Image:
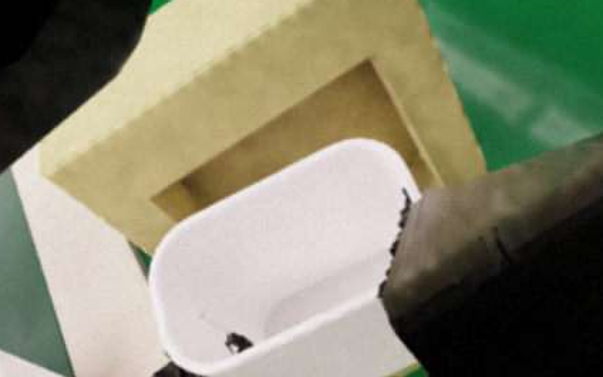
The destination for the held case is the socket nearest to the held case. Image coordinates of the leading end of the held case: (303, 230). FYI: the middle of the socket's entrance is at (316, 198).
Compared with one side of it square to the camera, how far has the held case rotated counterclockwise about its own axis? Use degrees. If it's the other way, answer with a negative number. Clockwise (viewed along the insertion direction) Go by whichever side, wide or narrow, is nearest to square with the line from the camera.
11
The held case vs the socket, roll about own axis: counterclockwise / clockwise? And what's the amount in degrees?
Clockwise, 3°
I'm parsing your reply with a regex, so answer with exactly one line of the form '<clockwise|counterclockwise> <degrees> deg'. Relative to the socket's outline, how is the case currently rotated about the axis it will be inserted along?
clockwise 3 deg
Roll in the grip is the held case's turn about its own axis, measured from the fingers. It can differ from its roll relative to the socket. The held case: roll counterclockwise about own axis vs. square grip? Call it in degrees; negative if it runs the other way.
-9
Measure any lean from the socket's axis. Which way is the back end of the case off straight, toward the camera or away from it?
Away from the camera, by 13°.
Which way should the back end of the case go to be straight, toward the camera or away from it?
Toward the camera, by 13°.
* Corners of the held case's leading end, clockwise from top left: (160, 230), (357, 130), (411, 231), (265, 301)
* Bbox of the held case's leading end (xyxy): [160, 130, 411, 301]
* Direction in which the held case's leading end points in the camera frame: [-0.34, -0.82, 0.46]
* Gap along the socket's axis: 7.0 mm
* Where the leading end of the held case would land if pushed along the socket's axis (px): (293, 206)
